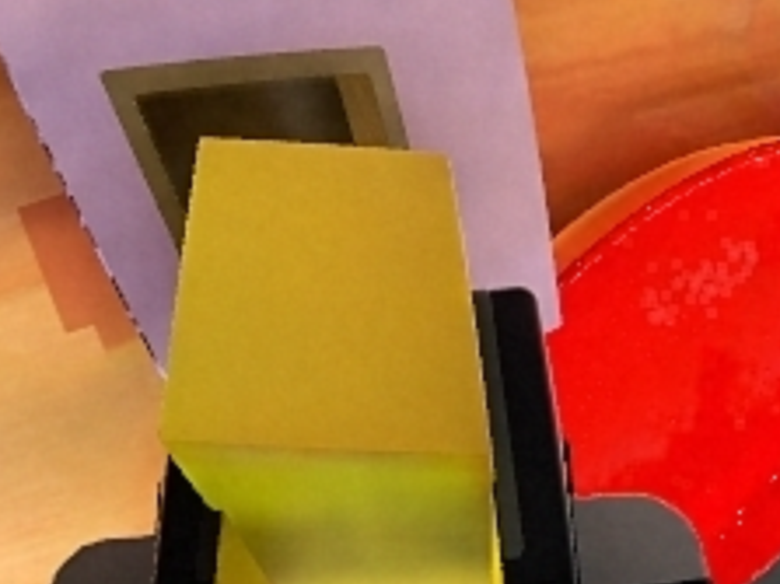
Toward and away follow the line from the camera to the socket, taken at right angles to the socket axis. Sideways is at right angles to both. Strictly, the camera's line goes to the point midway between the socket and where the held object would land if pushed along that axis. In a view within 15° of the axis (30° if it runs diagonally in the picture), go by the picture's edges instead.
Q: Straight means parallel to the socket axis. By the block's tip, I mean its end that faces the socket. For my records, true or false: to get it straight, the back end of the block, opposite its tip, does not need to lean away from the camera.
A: True
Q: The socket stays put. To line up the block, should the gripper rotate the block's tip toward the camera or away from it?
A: Rotate the tip 5° away from the camera.
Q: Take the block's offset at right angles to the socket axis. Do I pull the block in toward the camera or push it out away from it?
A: Pull it in toward the camera, 3.5 mm.
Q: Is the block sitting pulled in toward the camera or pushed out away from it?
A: Pushed out away from the camera, 3.5 mm.
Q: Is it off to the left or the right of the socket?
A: right
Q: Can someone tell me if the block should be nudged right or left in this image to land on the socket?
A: It should be nudged left.
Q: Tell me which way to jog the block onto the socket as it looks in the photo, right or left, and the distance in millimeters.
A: Left, 3.0 millimeters
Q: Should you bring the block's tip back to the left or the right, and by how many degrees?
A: The left, 24°
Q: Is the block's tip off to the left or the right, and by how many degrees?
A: The right, 24°
